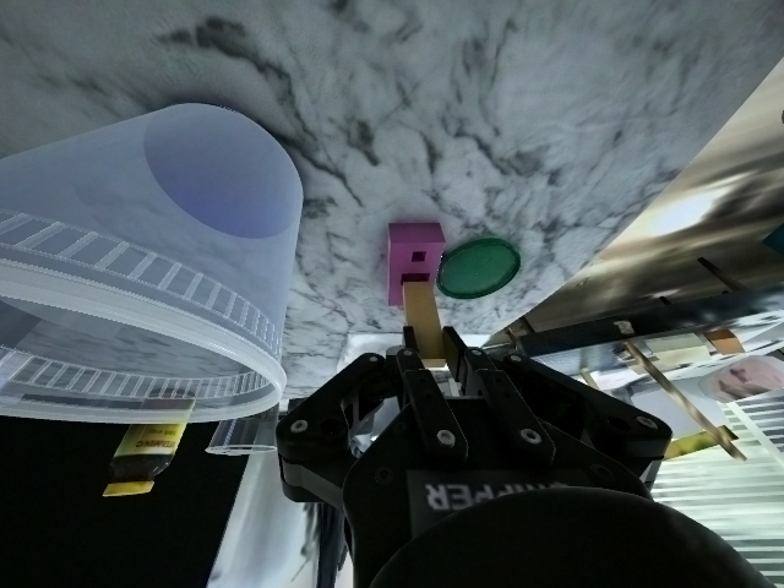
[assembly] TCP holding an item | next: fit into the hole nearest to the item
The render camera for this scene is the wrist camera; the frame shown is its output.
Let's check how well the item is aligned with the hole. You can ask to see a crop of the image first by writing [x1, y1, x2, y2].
[330, 240, 500, 410]
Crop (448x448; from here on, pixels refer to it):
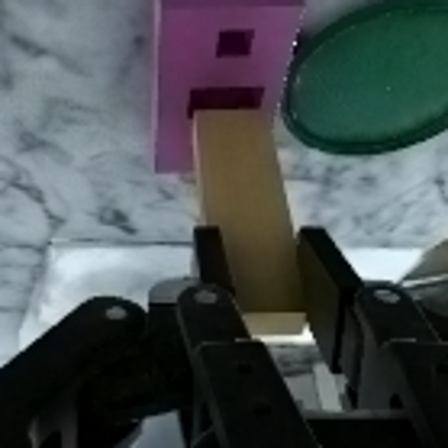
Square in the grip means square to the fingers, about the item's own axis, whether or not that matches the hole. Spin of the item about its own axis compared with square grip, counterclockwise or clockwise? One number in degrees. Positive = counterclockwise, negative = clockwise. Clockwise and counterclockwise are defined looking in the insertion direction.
1
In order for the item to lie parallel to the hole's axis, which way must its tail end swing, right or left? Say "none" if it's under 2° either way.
none
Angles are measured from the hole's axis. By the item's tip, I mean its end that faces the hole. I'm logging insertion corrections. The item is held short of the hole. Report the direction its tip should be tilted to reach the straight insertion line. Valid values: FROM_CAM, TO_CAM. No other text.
TO_CAM
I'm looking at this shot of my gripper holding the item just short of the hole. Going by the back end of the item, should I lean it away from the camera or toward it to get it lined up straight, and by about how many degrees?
Away from the camera, 3°
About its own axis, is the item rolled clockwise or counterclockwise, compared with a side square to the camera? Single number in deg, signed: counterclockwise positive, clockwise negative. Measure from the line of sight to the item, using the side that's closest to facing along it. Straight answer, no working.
-11
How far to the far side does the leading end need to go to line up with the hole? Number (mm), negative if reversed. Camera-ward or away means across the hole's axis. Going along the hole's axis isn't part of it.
-2
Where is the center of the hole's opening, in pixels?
(225, 102)
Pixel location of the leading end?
(228, 123)
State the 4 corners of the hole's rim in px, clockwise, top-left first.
(189, 88), (265, 86), (258, 116), (187, 118)
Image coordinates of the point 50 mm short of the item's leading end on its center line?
(248, 247)
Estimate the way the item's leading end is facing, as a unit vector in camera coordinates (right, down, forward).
[-0.04, -0.75, 0.66]
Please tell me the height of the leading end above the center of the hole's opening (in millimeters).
8 mm
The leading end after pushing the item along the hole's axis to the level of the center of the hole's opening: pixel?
(225, 105)
